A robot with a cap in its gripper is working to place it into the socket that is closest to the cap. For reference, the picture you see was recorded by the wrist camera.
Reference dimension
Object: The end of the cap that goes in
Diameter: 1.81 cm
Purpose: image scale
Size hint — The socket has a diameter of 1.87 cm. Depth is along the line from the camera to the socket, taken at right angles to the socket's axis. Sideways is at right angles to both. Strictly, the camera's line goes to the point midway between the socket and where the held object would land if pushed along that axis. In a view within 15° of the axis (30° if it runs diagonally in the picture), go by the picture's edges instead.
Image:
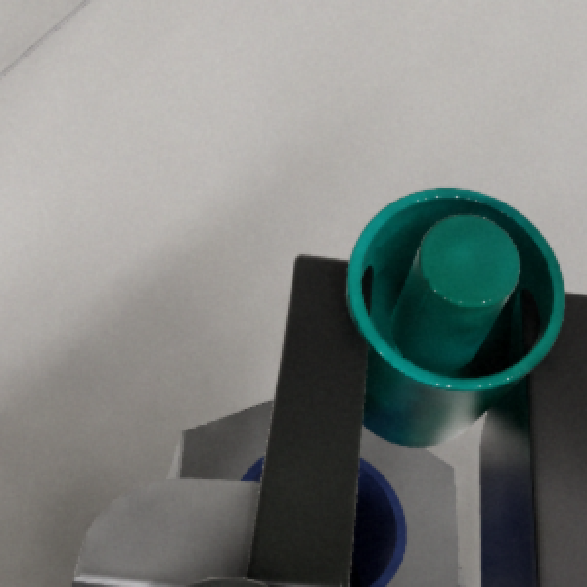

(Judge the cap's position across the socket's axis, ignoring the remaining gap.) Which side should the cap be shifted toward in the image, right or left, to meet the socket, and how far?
Left, 1.9 mm

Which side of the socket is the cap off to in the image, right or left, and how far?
Right, 1.9 mm

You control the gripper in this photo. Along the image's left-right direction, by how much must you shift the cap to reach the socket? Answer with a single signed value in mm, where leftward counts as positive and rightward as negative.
+1.9 mm

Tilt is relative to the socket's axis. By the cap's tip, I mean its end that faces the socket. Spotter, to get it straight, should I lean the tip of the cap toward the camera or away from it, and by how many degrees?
Toward the camera, 14.9°
